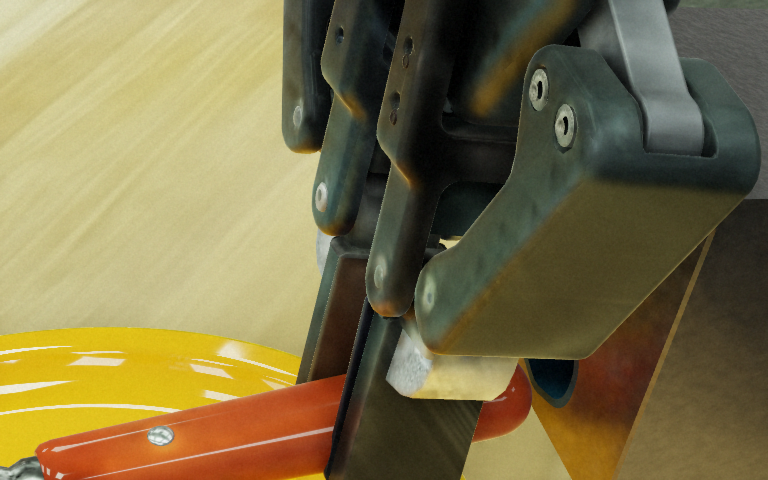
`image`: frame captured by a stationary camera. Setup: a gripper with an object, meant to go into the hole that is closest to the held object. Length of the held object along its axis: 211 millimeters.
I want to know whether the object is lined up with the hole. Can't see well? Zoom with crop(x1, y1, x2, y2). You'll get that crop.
crop(130, 20, 590, 480)
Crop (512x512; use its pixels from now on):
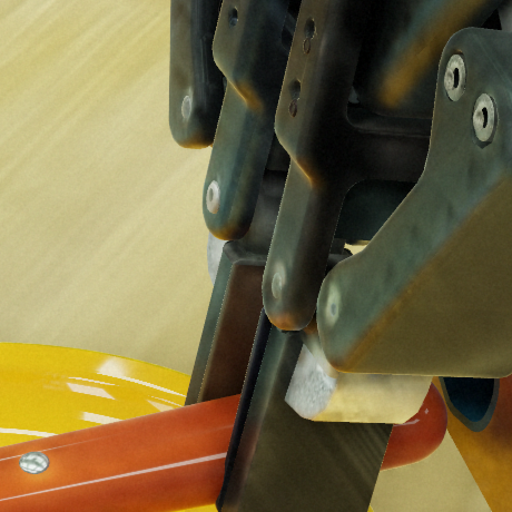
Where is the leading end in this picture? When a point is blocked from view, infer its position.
[441, 405]
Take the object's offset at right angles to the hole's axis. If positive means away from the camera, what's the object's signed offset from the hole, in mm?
+4 mm
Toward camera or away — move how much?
4 mm toward the camera.
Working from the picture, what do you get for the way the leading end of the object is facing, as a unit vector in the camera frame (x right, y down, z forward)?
[0.94, -0.17, 0.30]
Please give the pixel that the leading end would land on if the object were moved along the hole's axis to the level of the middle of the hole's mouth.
[455, 404]
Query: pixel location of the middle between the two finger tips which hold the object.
[261, 491]
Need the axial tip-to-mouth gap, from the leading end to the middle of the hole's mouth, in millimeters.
3
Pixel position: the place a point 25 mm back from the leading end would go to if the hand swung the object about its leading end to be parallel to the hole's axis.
[296, 413]
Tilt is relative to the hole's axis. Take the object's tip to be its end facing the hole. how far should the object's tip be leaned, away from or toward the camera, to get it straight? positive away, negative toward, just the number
+6.0°
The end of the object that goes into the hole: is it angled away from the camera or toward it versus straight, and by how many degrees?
Toward the camera, 6.0°
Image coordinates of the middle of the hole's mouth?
[465, 362]
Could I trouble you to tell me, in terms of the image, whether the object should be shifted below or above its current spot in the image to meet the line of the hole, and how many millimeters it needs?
Above, 7 mm
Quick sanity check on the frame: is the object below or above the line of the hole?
Below
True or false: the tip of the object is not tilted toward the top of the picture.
False
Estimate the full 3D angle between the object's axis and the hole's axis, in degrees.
9.9
